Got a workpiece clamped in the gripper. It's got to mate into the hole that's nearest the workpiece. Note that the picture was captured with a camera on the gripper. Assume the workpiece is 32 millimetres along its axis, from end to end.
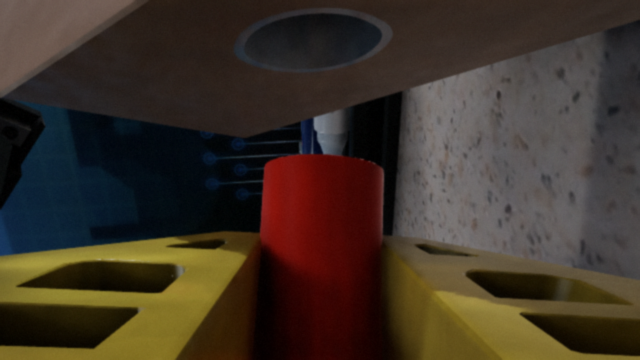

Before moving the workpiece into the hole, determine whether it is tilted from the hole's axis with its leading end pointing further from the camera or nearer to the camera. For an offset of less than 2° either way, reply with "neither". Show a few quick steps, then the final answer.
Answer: Leading end at (324, 169)
20 mm back along its center line: (317, 328)
If it were straight, that would be at (337, 326)
The difference has a component of 1.8 px nearer to the camera
At about 1.18 px/mm, that's 1.8 / 1.18 = 1.5 mm
Its back end leans asin(1.5 / 20) = 4° that way, so its leading end points further from the camera
=> Further
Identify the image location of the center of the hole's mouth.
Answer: (312, 44)
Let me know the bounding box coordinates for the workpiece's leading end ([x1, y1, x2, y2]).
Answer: [264, 153, 383, 182]
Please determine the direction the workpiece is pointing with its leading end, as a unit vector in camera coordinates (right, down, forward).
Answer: [0.04, -0.98, 0.22]
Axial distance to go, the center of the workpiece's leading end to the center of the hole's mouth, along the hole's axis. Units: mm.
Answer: 16.9 mm
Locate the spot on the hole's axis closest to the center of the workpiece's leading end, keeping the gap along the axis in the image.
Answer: (323, 168)
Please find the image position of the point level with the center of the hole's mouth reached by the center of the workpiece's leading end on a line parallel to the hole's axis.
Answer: (313, 46)
